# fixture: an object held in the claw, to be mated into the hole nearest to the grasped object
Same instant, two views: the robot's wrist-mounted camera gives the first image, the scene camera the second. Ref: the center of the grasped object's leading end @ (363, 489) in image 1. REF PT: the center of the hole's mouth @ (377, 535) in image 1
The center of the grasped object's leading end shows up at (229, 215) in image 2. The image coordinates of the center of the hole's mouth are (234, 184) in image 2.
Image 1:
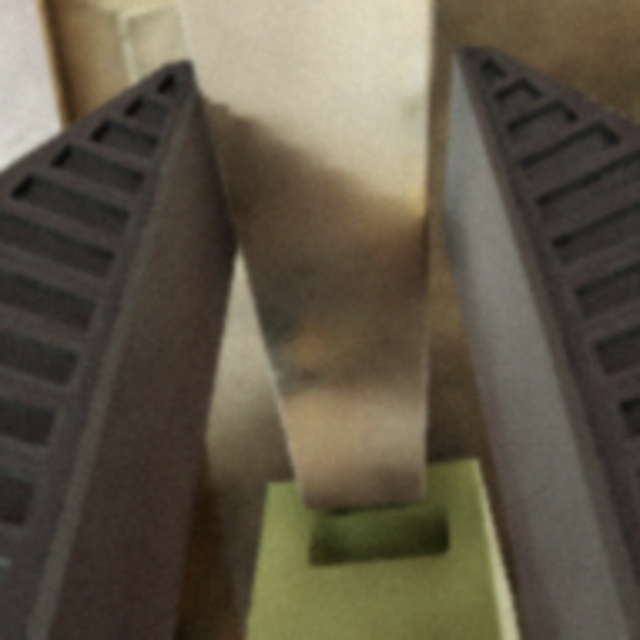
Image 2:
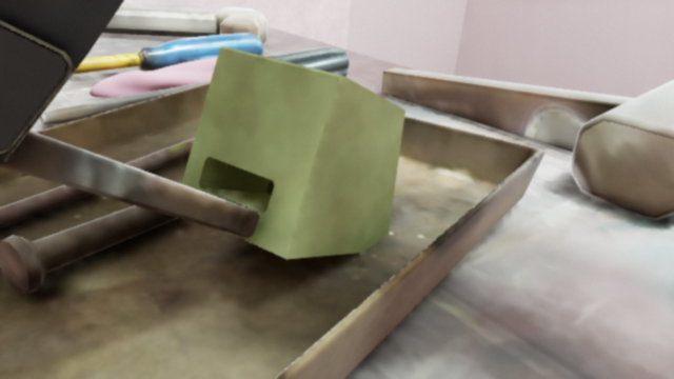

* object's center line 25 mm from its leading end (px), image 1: (355, 411)
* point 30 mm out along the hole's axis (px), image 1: (333, 416)
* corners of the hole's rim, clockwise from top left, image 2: (206, 155), (275, 181), (265, 214), (197, 186)
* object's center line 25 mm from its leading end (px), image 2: (151, 190)
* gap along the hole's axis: 2 mm
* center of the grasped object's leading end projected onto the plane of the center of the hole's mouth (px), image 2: (232, 215)
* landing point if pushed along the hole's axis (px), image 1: (365, 494)
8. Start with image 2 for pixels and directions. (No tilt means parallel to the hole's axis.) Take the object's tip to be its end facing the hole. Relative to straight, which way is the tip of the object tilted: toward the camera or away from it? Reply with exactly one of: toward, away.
toward
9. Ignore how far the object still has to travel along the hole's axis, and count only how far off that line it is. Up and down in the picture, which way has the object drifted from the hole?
Down
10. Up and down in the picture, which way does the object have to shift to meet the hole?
Up
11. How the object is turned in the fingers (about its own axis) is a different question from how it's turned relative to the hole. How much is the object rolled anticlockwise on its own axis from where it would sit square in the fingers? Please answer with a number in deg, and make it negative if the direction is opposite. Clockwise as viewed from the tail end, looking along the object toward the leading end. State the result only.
1
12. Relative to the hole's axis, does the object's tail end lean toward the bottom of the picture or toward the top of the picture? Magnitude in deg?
12° up
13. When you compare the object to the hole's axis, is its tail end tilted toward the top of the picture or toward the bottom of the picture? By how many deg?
12° up
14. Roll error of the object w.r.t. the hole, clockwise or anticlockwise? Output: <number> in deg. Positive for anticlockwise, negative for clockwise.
3
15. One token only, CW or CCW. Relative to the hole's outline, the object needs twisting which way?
CW
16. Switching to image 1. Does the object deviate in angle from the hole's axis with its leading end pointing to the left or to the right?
left
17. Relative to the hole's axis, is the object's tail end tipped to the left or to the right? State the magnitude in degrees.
7° right
